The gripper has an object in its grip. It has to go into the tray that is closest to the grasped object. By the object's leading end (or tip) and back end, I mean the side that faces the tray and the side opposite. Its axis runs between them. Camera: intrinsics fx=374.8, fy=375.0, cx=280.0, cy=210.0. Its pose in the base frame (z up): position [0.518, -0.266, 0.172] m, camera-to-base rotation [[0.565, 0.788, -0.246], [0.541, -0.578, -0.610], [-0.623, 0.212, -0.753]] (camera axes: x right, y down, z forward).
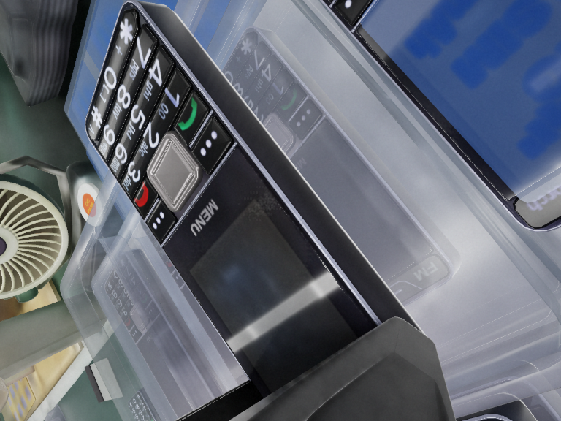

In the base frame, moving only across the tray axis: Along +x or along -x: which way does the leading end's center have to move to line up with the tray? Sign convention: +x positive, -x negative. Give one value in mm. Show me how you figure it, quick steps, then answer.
Move down in the image ≈ -0.9 mm, along [0.92, -0.40, 0.00]
Move farther from the camera ≈ -3.2 mm, along [-0.40, -0.92, 0.00]
x: -0.9 × 0.92 + -3.2 × -0.4 = 0.5 mm
Answer: 0.5
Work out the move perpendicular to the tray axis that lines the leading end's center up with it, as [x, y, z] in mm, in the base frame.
[0.5, 3.3, 0.0]
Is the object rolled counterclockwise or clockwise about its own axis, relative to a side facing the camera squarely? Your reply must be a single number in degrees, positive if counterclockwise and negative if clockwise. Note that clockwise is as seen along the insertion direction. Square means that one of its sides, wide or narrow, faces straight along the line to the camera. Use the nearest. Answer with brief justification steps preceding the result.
Across its leading end, its midline runs from (143, 71) to (371, 383)
Square to the camera, that would run from (167, 33) to (326, 390)
So it's rolled about 17° counterclockwise
Answer: 17
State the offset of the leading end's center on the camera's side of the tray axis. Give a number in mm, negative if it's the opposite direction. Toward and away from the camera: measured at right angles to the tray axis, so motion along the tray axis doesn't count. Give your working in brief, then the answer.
Leading end at (247, 214), tray at (290, 197)
Gap along the axis ≈ 17.6 mm
Pushed straight in, it lands at (284, 202)
Its miss has a component of 7.6 px farther from the camera
Scale that way ≈ 2.36 px/mm
Offset = 7.6 / 2.36 = 3.2 mm
Answer: -3.2
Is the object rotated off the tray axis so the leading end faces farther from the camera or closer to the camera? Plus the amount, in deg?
1° farther
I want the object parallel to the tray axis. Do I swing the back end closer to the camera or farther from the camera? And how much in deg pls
1° farther
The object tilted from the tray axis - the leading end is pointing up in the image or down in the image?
Up
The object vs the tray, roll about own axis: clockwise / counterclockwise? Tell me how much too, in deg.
2° clockwise
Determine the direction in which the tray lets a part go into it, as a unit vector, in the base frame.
[0.00, 0.00, -1.00]
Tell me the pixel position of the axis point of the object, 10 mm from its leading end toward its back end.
(223, 224)
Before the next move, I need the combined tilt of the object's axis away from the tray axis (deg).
4
